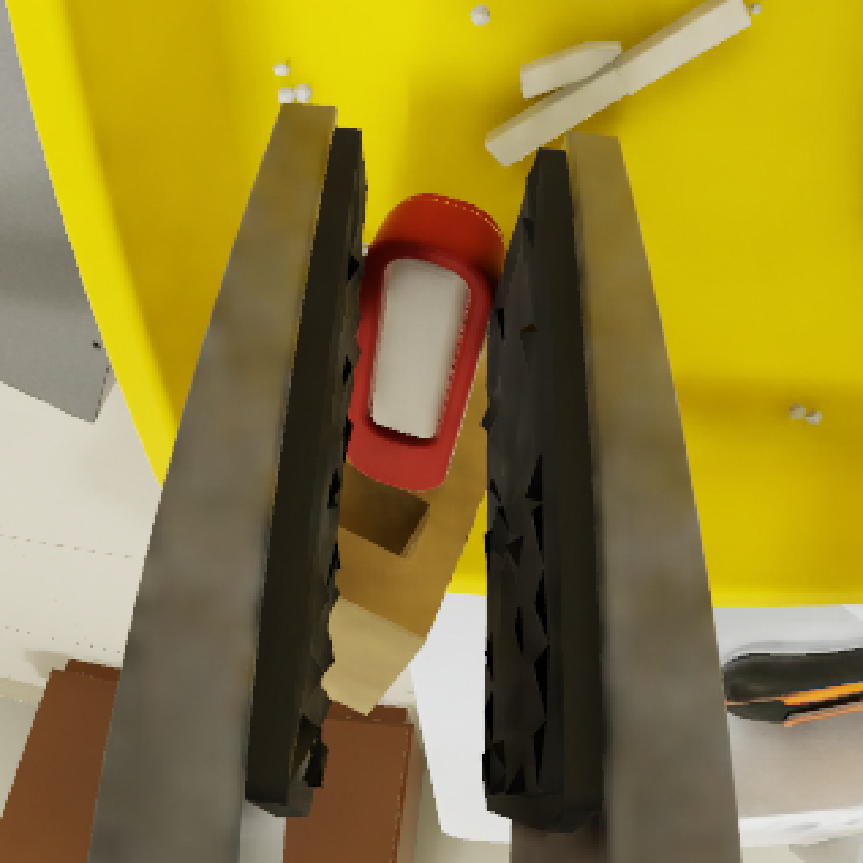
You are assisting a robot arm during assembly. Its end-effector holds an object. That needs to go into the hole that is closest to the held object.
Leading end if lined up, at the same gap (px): (401, 450)

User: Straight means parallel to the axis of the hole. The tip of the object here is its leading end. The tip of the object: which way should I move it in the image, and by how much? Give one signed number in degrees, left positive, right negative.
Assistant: 9°

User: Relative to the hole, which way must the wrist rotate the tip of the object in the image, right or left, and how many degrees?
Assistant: Left, 9 degrees

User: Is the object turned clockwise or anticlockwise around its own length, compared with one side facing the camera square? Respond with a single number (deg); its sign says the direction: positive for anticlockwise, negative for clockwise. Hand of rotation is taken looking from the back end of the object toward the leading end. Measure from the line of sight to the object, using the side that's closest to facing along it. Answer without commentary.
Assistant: -8
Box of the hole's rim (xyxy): [307, 457, 434, 561]
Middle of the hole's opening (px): (372, 508)
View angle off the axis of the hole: 36°
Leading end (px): (399, 462)
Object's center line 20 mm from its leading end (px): (418, 358)

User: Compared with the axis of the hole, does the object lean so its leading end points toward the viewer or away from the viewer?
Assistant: Away

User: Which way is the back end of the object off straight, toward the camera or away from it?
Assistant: Toward the camera, by 8°.
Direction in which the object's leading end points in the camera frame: [-0.16, 0.65, 0.74]

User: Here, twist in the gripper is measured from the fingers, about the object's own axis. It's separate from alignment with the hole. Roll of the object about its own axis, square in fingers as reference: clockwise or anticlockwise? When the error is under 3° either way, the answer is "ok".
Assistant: Clockwise

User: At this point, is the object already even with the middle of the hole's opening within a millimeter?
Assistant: No

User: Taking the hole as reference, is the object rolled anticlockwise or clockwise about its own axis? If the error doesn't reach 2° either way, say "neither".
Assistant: Anticlockwise
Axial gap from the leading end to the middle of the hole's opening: 13.6 mm
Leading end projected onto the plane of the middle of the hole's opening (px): (370, 520)

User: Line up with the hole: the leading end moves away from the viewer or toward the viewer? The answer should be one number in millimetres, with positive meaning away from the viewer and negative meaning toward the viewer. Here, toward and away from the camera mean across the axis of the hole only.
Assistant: 1.9

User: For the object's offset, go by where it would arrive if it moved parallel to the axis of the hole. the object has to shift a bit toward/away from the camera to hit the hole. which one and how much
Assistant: away, 1.9 mm
